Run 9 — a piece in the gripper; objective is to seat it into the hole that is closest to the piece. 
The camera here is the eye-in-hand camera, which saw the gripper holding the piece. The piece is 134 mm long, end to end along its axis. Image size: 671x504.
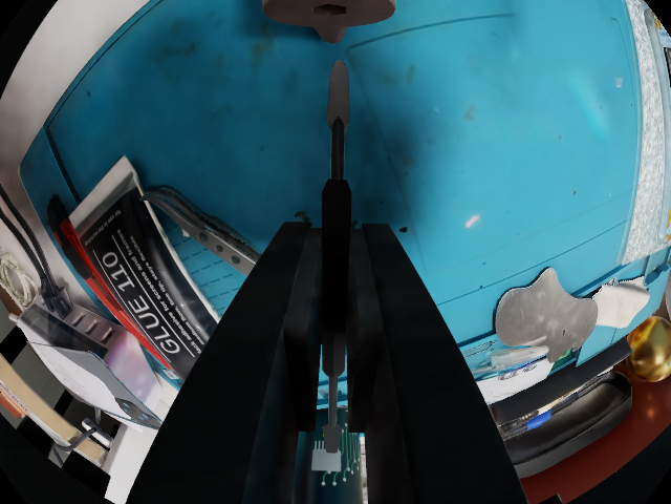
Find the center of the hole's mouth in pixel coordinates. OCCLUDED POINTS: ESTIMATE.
[329, 10]

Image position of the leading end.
[339, 59]

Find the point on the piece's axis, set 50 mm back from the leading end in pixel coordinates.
[335, 270]

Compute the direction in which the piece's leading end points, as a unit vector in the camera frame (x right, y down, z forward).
[0.02, -0.95, -0.32]

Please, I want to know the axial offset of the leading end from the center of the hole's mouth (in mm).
12.6 mm

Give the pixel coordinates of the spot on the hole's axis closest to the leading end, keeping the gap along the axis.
[328, 59]

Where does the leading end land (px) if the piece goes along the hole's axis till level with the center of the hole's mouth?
[339, 10]

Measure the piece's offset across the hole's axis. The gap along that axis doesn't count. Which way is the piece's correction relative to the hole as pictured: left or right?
Left

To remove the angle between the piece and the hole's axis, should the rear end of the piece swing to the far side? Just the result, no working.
yes

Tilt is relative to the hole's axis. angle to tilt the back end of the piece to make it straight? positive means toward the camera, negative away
-11°
